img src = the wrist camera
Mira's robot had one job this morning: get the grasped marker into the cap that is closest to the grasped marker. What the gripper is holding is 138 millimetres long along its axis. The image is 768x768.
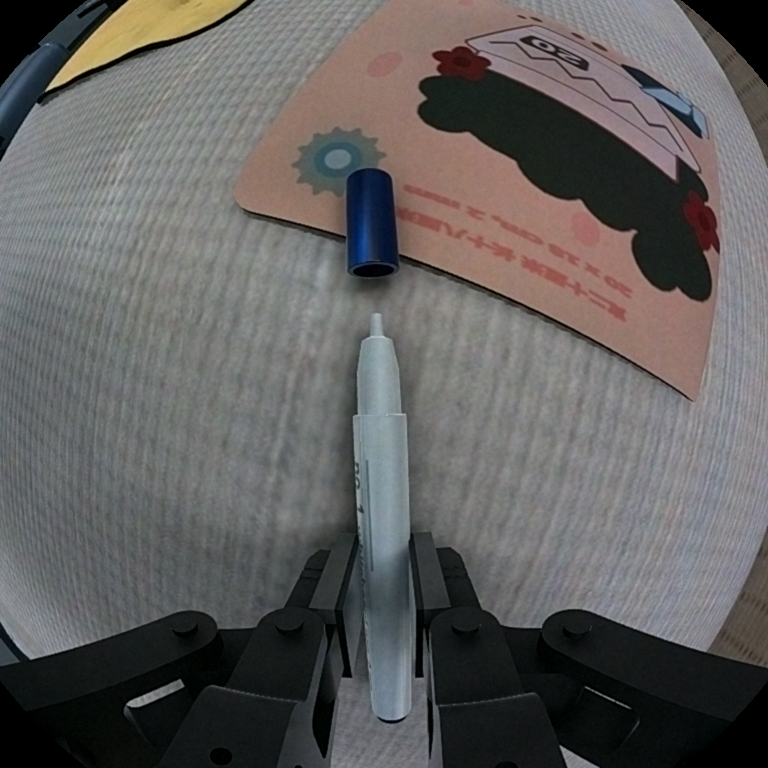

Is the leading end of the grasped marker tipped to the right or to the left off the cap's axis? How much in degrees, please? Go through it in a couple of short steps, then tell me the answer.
Leading end at (376, 314)
50 mm back along its center line: (382, 503)
If it were straight, that would be at (386, 498)
The difference has a component of 3.6 px to the left
At about 3.72 px/mm, that's 3.6 / 3.72 = 1.0 mm
Its back end leans asin(1.0 / 50) = 1° that way, so its leading end points to the right
Answer: 1° right
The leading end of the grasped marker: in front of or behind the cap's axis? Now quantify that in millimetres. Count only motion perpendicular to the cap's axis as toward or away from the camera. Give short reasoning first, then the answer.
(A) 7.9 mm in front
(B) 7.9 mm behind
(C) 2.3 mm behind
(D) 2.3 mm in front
Leading end at (376, 314), cap at (373, 271)
Gap along the axis ≈ 13.1 mm
Pushed straight in, it lands at (373, 268)
Its miss has a component of 2.7 px toward the viewer
Scale that way ≈ 1.16 px/mm
Offset = 2.7 / 1.16 = 2.3 mm
Answer: D
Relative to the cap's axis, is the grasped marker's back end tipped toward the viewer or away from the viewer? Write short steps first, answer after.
Leading end at (376, 314)
50 mm back along its center line: (382, 503)
If it were straight, that would be at (386, 498)
The difference has a component of 5.1 px toward the viewer
At about 1.29 px/mm, that's 5.1 / 1.29 = 4.0 mm
Its back end leans asin(4.0 / 50) = 5° that way, so its leading end points away from the viewer
Answer: toward
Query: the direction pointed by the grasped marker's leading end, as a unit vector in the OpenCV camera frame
[-0.04, -1.00, 0.07]
